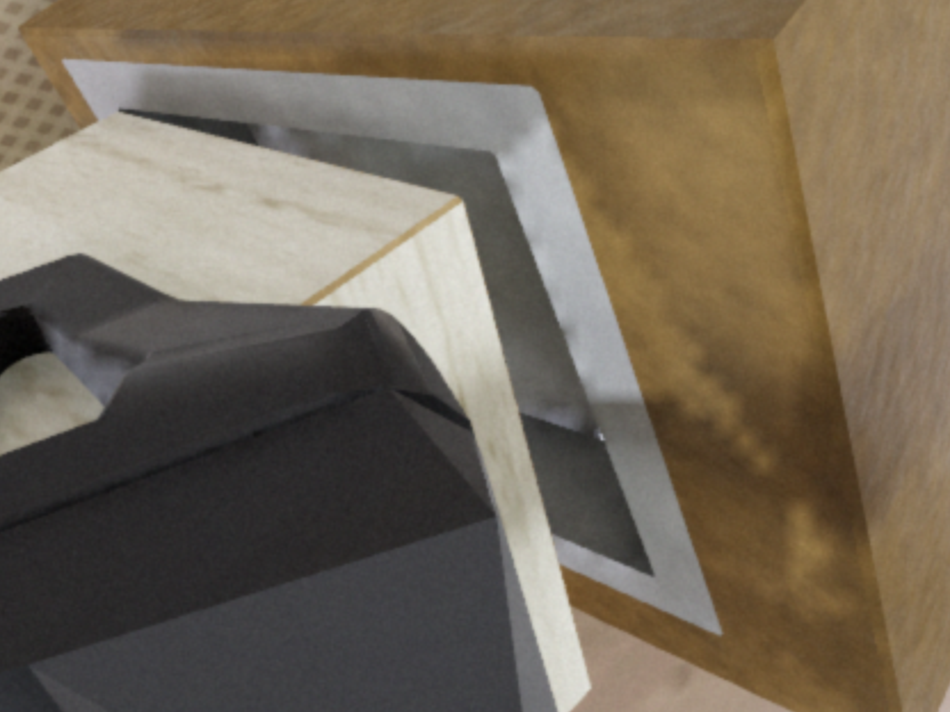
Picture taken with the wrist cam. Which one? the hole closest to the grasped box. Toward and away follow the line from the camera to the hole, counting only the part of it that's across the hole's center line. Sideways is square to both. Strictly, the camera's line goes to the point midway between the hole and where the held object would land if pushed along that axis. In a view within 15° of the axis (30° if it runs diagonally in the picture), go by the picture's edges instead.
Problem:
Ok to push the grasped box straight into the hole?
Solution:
Not yet. Swing the grasped box's tail end 10° right, pivoting on its leading end. Move the grasped box 6.5 mm away from the camera. Then guide it straight in.
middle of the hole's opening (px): (374, 333)
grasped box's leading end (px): (339, 377)
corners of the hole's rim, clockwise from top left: (116, 107), (494, 151), (656, 578), (310, 431)
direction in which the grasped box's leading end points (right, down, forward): [0.72, -0.49, 0.48]
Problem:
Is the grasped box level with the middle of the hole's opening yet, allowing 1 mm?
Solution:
no
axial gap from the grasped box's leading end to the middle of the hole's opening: 12.9 mm
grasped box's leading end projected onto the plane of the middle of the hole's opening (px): (389, 323)
